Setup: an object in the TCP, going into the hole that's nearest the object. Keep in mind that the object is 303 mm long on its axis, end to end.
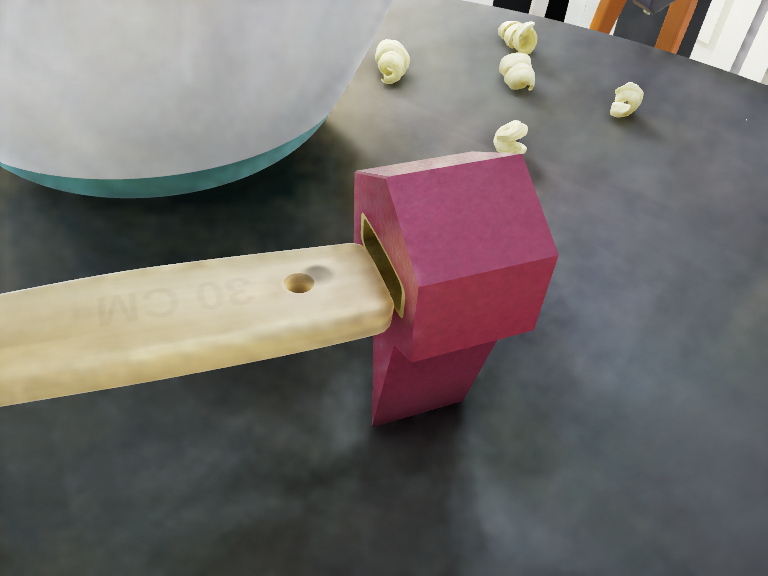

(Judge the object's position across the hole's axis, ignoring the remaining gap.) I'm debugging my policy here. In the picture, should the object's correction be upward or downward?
Upward

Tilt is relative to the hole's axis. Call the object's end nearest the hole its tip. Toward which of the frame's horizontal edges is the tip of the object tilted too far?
Toward the bottom edge

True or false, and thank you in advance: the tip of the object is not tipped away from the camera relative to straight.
False
